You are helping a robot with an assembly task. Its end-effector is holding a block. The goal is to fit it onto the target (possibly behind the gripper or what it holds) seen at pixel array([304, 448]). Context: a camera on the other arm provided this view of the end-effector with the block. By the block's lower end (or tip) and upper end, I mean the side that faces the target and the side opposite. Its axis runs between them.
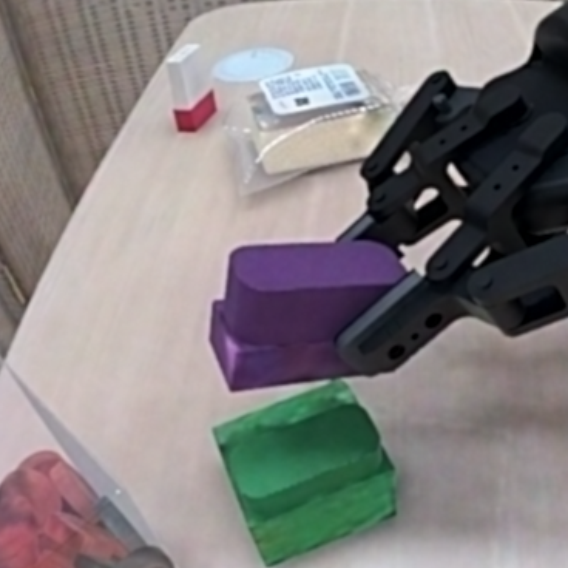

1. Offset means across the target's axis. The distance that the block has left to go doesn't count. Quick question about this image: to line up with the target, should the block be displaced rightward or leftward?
It should be displaced leftward.

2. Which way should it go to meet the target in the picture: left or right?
Left

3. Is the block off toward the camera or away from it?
away

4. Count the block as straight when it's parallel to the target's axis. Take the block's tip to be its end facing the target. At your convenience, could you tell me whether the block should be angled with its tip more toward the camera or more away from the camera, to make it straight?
Away

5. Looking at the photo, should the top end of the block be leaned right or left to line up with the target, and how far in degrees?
Left, 17.0°
